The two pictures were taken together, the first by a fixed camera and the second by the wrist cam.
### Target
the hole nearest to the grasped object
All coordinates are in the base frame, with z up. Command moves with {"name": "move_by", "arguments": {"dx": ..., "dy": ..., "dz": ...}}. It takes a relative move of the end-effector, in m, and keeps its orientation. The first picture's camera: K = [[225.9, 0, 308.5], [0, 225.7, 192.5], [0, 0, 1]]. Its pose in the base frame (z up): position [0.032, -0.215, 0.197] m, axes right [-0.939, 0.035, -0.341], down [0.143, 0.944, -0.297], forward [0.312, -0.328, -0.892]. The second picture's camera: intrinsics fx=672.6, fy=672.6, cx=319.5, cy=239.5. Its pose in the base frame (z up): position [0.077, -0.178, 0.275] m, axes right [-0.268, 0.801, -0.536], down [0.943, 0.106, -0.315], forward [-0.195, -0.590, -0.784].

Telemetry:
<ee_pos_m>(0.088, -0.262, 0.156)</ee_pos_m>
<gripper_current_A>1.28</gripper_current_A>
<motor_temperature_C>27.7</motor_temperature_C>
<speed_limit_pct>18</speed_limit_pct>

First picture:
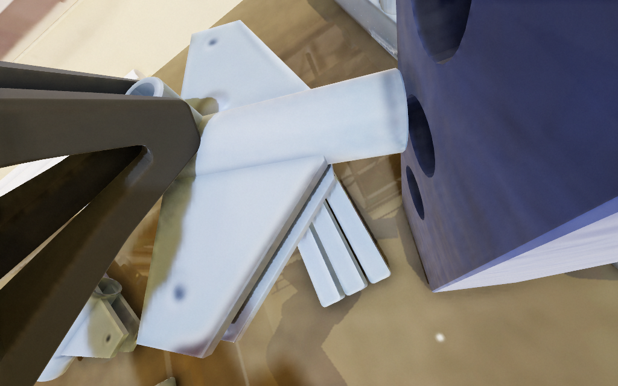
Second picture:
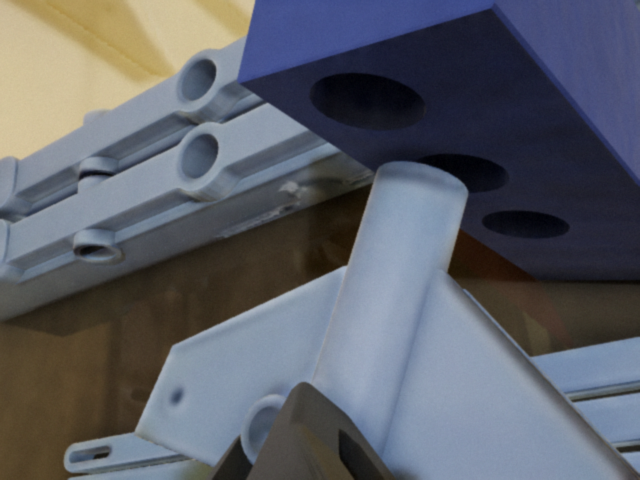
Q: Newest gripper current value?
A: 1.28 A
